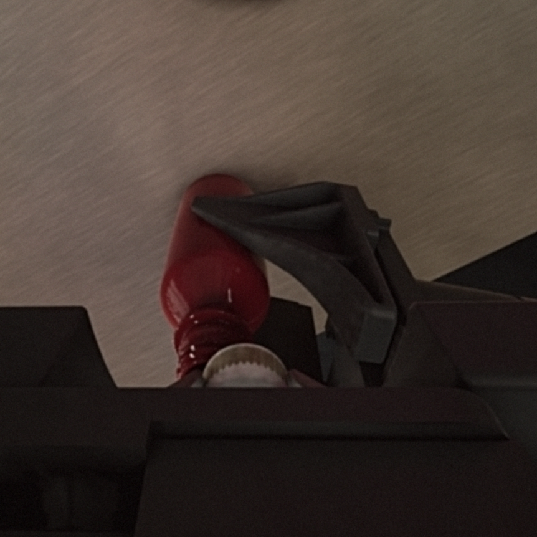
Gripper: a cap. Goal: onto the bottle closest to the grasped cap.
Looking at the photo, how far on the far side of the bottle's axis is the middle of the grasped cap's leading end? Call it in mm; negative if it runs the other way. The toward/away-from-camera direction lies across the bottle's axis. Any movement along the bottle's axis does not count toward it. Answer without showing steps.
-8.8

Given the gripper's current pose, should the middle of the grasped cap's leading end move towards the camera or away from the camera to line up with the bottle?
away

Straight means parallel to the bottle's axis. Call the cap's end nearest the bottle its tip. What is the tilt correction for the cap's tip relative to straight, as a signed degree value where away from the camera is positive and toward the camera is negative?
-12°

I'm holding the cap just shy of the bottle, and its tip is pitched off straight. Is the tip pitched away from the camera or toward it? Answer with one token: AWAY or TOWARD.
AWAY

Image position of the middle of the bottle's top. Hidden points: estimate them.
(211, 384)

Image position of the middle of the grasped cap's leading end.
(245, 383)

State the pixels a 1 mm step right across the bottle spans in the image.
2.7

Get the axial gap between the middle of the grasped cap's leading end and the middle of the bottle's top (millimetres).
6.8 mm

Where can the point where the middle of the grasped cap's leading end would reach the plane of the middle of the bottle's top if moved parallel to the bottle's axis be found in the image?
(244, 367)

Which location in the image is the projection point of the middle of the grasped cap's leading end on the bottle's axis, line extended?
(210, 400)
